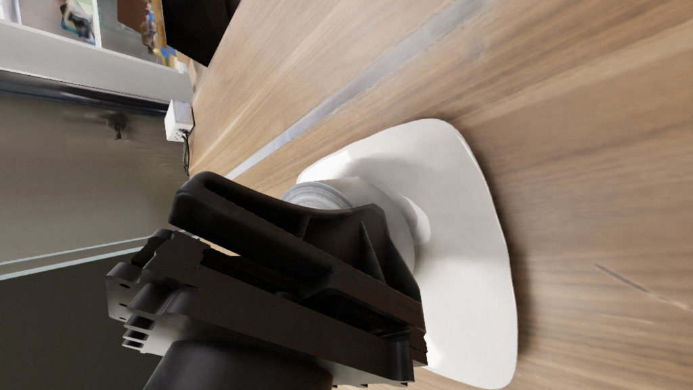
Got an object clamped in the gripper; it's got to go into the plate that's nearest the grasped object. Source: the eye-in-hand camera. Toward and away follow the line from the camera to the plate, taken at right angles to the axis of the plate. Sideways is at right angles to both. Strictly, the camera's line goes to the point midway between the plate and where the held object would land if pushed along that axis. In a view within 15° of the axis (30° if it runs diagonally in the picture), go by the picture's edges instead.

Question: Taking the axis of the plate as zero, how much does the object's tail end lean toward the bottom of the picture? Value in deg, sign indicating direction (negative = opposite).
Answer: 3
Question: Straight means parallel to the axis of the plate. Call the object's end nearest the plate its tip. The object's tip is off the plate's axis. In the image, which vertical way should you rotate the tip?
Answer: Down
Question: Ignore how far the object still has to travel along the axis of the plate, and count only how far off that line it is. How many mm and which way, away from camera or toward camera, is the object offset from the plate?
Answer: 20 mm away from the camera.
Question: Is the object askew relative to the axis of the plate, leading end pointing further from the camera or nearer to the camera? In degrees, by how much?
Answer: Further, 2 degrees
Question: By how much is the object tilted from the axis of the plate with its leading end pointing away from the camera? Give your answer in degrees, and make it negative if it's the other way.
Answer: 2
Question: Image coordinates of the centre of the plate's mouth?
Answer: (372, 247)
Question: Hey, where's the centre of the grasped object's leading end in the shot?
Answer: (350, 242)
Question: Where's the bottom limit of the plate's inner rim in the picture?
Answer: (423, 360)
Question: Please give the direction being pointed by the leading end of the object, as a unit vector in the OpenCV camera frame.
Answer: [0.61, -0.13, 0.78]
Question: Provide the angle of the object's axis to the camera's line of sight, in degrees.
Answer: 42 degrees
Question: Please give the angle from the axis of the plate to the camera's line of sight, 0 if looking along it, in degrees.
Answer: 39 degrees
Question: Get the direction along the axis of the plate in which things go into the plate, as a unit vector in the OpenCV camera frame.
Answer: [0.66, -0.09, 0.75]
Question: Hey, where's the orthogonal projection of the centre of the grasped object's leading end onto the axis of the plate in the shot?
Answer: (369, 249)
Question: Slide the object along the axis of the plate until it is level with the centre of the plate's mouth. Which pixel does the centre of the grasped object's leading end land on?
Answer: (353, 241)
